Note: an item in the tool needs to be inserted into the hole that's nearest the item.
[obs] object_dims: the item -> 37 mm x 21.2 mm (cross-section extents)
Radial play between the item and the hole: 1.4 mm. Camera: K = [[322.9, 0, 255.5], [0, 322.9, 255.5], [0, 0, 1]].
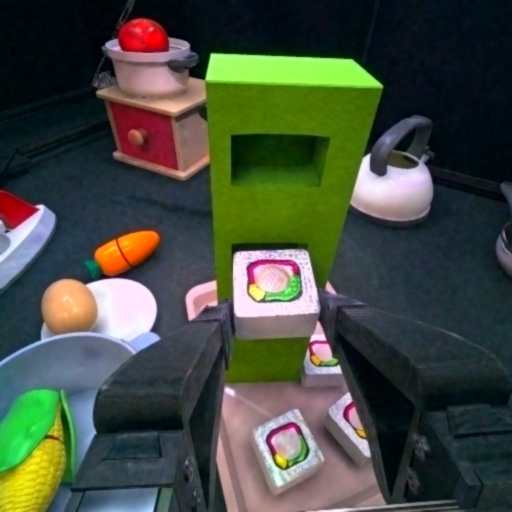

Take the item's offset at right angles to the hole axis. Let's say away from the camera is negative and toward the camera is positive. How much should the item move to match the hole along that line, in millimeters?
-3.3 mm
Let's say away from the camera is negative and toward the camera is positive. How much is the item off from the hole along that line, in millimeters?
+3.3 mm
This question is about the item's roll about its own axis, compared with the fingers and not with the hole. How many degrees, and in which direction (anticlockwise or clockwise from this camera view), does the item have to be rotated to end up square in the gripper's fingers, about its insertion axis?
2°, anticlockwise
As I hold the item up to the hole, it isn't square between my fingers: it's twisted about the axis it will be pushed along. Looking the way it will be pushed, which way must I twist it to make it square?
Counterclockwise
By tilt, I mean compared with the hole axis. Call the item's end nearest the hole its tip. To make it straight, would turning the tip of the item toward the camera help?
No
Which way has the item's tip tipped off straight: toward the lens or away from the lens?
Toward the lens, by 5°.
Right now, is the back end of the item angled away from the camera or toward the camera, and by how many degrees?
Away from the camera, 5 degrees
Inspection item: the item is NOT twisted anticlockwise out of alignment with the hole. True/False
False
